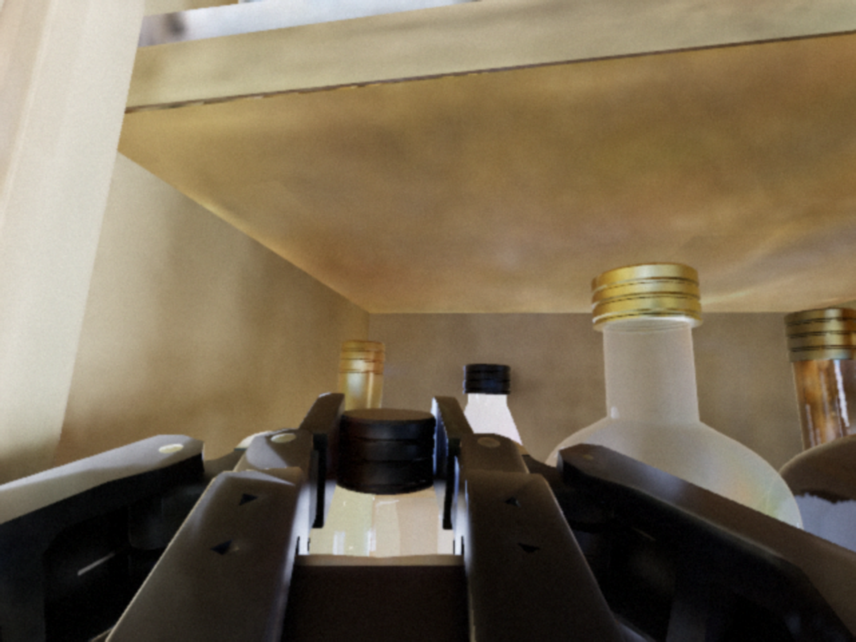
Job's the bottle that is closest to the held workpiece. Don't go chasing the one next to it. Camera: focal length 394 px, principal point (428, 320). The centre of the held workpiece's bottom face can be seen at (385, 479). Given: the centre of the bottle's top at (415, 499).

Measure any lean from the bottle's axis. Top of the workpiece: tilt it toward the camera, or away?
Away
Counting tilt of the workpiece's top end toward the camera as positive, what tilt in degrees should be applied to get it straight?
-4°
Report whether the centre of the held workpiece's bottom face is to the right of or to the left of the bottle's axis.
Left
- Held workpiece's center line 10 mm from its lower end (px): (387, 444)
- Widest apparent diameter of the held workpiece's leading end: 102 px
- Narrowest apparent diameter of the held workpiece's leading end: 30 px
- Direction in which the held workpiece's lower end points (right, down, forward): [-0.04, 0.99, -0.11]
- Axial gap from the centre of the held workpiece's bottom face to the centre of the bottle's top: 0.54 cm
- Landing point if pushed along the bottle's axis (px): (384, 498)
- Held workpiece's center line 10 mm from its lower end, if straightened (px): (387, 443)
